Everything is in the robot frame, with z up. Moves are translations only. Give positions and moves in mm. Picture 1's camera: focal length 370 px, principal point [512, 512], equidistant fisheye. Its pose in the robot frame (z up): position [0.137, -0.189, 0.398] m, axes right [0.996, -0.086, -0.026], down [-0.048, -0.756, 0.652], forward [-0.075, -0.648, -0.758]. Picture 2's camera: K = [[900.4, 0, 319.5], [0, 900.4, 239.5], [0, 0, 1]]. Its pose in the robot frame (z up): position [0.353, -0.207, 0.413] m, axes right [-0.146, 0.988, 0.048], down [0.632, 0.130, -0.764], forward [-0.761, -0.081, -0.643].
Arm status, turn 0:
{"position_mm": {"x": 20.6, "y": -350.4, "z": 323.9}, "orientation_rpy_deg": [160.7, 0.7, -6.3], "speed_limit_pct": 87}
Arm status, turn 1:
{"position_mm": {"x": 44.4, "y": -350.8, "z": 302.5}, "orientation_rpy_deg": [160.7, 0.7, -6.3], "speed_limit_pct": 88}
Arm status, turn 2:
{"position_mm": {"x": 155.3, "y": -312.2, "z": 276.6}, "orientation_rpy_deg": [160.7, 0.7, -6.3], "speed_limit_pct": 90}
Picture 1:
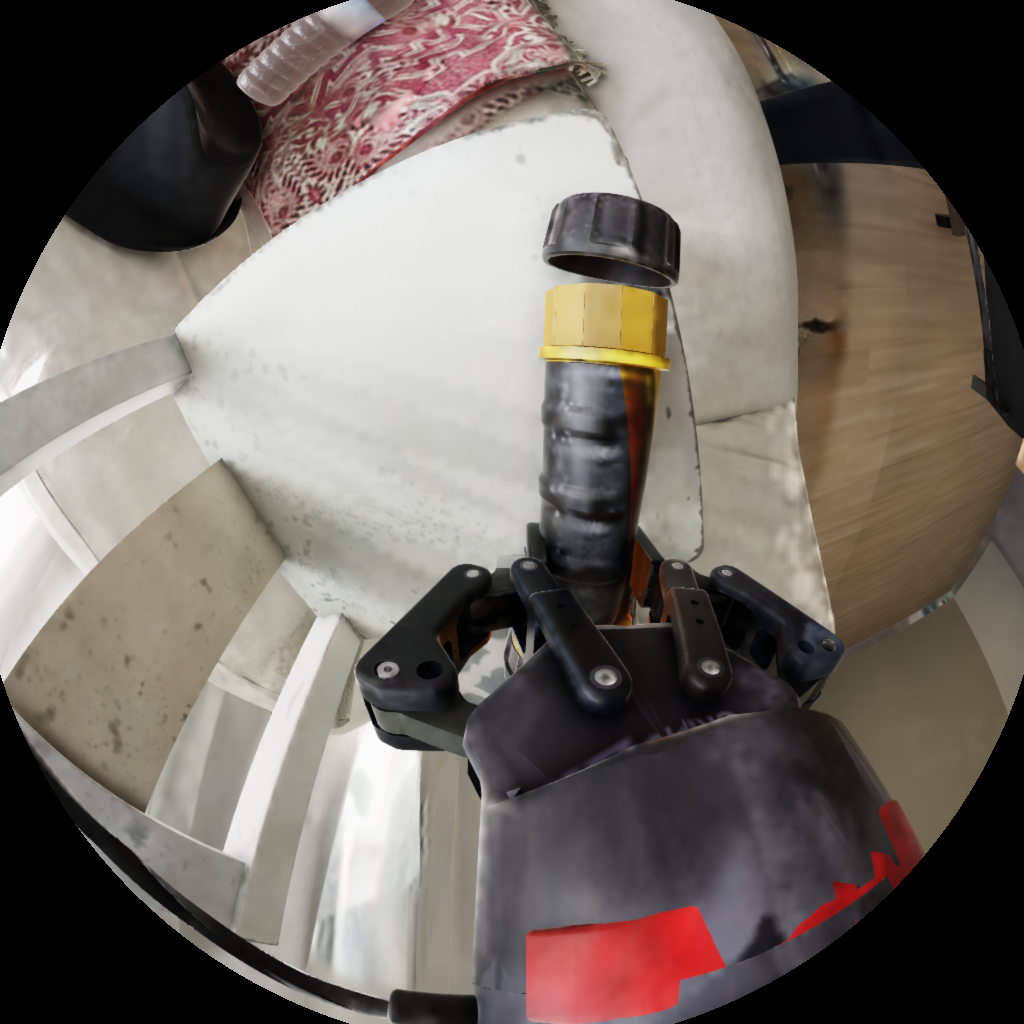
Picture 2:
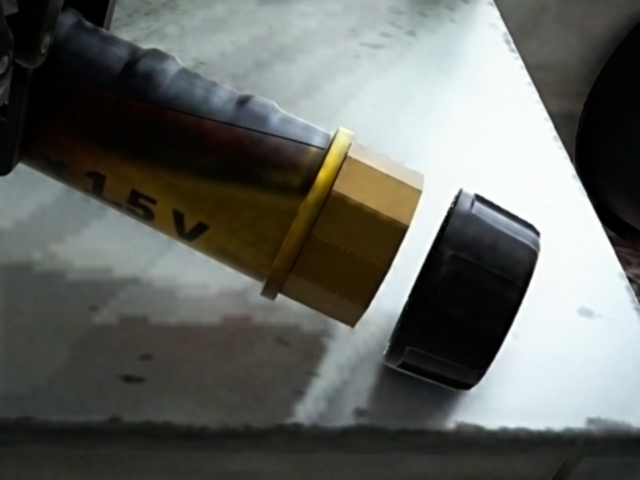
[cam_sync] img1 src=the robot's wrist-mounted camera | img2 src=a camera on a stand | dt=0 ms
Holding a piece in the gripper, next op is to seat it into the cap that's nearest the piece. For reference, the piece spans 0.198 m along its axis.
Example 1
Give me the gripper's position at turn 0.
{"x": 20.6, "y": -350.4, "z": 323.9}
